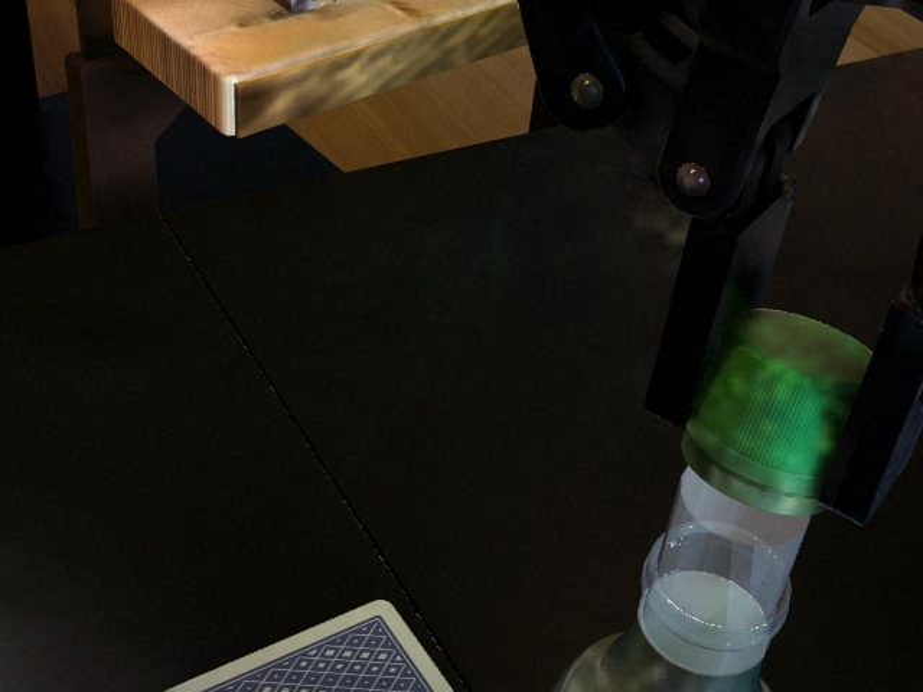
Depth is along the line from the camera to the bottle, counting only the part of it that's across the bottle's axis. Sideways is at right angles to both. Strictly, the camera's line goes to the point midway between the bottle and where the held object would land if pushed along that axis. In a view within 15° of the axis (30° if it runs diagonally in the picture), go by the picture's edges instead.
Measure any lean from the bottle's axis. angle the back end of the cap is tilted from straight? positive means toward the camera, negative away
-16°

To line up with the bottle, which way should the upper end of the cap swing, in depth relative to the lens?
Toward the lens

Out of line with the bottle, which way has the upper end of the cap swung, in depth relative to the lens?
Away from the lens

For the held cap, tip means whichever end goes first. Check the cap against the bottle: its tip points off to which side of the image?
Left

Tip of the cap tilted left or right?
Left

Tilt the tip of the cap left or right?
Right

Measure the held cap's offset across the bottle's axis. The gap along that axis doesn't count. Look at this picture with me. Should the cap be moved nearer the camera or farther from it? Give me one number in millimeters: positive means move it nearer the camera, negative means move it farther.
+1 mm
